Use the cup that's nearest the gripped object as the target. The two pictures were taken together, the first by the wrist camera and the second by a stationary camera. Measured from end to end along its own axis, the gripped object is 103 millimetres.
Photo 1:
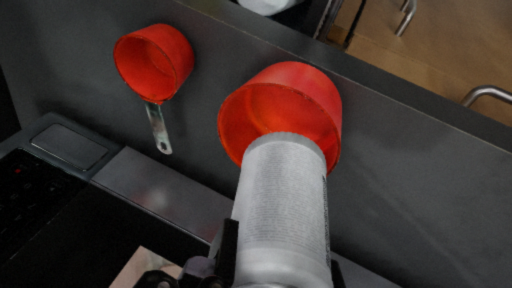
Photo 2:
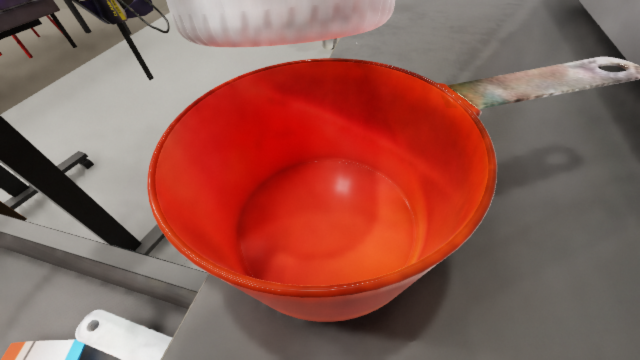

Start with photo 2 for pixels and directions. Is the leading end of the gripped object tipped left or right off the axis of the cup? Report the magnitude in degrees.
2 degrees left
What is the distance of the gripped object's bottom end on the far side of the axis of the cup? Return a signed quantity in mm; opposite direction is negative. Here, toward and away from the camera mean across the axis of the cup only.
14.2
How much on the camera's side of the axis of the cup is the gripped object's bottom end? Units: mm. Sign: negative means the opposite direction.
-14.2
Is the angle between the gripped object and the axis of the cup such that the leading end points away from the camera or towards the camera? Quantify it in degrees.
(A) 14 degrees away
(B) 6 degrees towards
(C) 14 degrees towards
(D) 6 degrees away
C
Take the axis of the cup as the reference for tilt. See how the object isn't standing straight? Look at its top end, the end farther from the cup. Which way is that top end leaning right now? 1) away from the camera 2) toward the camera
1
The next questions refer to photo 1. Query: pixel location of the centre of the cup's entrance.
(275, 141)
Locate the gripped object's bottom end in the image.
(284, 161)
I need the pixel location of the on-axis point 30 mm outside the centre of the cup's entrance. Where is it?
(260, 168)
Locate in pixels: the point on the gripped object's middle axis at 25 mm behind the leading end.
(281, 189)
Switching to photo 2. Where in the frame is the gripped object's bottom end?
(288, 30)
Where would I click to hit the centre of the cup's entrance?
(317, 133)
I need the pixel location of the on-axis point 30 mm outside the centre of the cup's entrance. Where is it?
(305, 20)
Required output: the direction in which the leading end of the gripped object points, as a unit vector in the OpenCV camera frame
[0.07, 0.82, 0.57]
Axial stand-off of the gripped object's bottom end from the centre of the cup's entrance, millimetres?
23.3 mm
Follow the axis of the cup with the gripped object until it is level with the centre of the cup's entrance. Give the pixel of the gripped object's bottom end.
(299, 107)
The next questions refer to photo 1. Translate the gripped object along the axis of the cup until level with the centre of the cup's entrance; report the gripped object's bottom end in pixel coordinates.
(294, 139)
